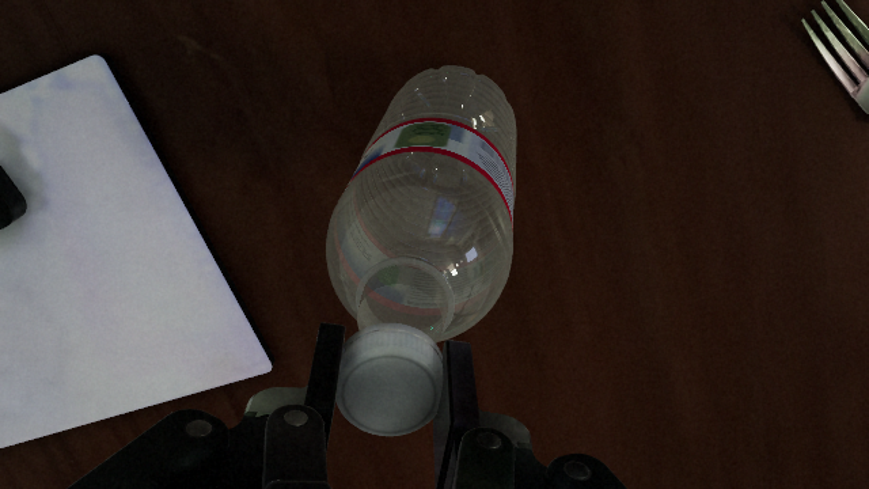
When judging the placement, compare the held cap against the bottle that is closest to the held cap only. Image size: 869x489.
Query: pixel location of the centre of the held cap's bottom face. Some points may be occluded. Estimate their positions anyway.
[390, 368]

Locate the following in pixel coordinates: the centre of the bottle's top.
[399, 322]

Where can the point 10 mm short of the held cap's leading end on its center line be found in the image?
[389, 391]

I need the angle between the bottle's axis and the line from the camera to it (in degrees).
32 deg

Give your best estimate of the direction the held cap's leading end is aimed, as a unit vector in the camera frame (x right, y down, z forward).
[-0.03, -0.43, 0.90]

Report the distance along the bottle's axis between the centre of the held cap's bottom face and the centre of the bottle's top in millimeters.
16.8 mm

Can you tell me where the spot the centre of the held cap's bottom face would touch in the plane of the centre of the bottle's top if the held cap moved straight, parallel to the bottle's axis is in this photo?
[399, 334]

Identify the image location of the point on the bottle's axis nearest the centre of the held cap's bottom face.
[390, 355]

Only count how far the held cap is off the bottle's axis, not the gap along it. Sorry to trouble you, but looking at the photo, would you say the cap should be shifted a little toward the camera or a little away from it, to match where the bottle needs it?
toward

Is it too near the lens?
No

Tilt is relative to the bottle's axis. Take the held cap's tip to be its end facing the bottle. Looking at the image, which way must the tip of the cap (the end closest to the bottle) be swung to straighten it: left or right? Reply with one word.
right

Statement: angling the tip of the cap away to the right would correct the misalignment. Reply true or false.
true
